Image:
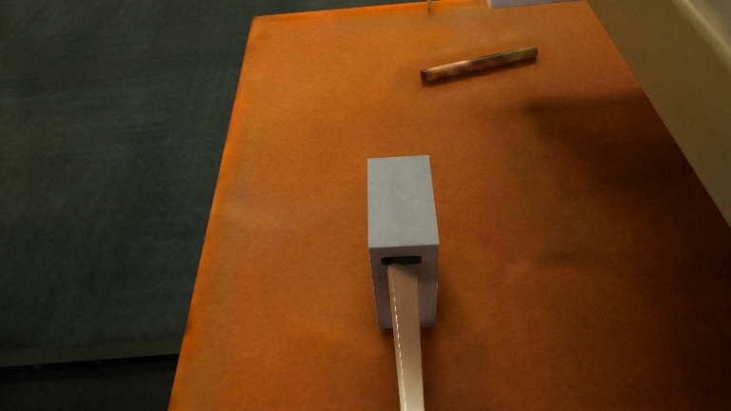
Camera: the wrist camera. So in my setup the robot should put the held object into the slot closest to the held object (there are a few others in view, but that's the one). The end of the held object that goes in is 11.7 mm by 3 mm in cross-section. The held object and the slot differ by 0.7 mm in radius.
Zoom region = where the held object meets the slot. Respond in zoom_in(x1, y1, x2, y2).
zoom_in(290, 230, 440, 380)
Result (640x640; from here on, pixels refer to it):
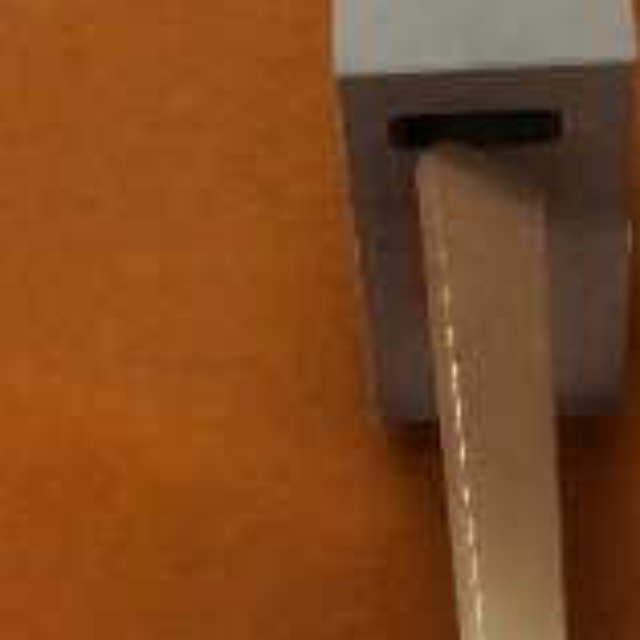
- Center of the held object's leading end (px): (478, 160)
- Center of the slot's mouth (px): (475, 129)
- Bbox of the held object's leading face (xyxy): [417, 131, 539, 188]
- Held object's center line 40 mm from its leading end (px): (505, 525)
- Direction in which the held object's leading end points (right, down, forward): [0.00, -0.60, 0.80]
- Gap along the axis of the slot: 3 mm
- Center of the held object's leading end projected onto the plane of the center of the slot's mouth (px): (477, 131)

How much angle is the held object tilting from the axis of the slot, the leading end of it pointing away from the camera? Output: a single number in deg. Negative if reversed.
12

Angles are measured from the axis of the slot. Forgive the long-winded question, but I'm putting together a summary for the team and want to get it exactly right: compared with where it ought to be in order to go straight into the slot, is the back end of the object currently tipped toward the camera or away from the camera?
Toward

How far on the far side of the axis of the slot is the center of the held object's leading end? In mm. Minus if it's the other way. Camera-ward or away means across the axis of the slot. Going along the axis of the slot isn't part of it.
0

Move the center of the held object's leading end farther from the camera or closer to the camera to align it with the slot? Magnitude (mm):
0 mm

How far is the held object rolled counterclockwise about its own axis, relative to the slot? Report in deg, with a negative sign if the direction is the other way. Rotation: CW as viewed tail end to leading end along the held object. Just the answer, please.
-28

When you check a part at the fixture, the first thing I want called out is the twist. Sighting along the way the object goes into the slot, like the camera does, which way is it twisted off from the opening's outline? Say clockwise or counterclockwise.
clockwise

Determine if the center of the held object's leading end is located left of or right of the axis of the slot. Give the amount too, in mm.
0 mm

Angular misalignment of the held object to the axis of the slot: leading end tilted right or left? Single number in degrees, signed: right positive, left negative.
-1
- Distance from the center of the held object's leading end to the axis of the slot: 0 mm
